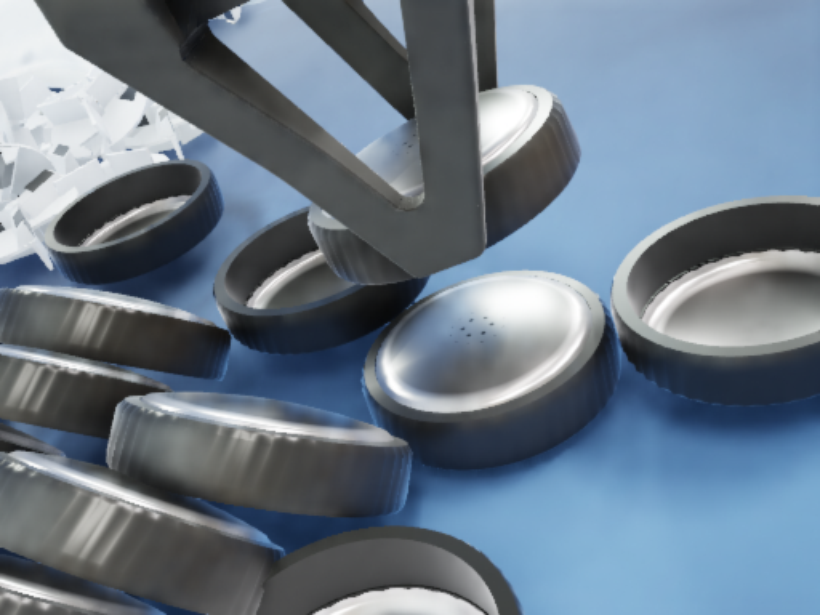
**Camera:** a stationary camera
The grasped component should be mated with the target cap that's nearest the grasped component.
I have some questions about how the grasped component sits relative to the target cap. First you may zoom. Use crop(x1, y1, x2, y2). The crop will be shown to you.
crop(220, 20, 700, 500)
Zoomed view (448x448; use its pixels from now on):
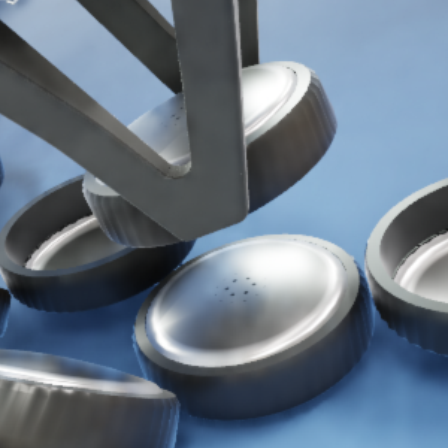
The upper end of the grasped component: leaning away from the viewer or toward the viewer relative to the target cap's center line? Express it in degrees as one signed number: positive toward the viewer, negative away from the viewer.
-5
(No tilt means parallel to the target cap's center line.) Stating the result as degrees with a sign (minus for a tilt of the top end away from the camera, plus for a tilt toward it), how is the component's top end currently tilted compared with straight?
-5°
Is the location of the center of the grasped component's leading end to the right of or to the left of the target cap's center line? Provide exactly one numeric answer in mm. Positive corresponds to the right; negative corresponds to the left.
3.2
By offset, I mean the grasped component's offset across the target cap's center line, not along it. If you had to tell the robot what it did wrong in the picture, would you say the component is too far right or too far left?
I'd say it's too far right.
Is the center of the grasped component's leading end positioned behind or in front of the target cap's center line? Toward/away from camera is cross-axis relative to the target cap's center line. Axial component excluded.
behind
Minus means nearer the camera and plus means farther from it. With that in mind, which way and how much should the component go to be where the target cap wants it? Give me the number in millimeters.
-4.0 mm
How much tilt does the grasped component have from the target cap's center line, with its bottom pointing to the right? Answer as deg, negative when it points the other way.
9
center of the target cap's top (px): [239, 286]
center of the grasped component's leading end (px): [218, 173]
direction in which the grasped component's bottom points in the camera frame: [0.44, 0.80, 0.41]
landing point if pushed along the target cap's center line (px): [250, 273]
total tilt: 10°
